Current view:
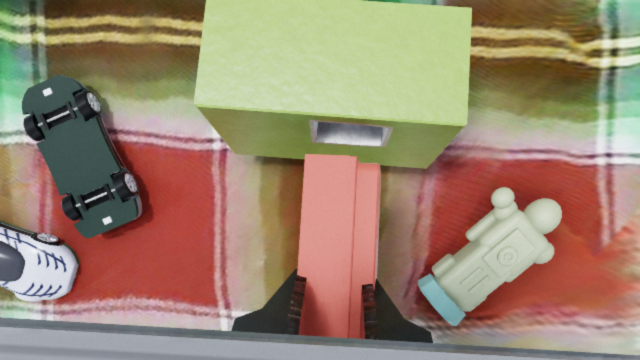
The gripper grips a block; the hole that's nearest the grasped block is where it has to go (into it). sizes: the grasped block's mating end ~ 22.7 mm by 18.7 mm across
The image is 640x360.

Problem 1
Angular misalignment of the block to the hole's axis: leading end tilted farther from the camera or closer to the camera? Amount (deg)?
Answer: farther, 0.5 degrees
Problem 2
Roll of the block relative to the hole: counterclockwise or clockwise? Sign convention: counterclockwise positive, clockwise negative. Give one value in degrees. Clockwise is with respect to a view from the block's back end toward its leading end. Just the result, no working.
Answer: 5.9
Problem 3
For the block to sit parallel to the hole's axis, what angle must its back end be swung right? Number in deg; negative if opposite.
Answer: -1.2
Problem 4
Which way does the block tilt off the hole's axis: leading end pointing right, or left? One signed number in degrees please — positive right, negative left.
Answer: -1.2
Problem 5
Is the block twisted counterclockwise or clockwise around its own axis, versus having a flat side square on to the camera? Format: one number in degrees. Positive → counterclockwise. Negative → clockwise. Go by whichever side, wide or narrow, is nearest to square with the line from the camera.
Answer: 5.1
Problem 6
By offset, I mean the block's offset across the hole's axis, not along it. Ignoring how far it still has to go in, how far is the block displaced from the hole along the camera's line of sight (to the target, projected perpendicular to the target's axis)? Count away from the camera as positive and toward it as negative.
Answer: -10.0 mm
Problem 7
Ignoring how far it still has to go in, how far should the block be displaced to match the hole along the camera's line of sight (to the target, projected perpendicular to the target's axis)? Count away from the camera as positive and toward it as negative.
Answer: +10.0 mm
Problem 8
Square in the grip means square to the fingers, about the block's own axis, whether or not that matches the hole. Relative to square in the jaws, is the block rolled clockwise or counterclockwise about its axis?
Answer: counterclockwise
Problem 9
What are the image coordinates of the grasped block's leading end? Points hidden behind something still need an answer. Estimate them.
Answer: [345, 164]
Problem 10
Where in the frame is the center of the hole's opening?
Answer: [349, 134]
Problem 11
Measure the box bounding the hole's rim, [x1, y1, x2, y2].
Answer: [313, 121, 389, 146]
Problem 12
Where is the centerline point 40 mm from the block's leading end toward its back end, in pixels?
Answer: [337, 317]
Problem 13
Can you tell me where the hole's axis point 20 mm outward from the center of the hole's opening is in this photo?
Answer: [344, 203]
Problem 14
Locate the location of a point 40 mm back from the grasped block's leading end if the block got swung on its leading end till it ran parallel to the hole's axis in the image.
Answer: [334, 317]
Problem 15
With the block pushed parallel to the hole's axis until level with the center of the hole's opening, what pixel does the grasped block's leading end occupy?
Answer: [348, 126]
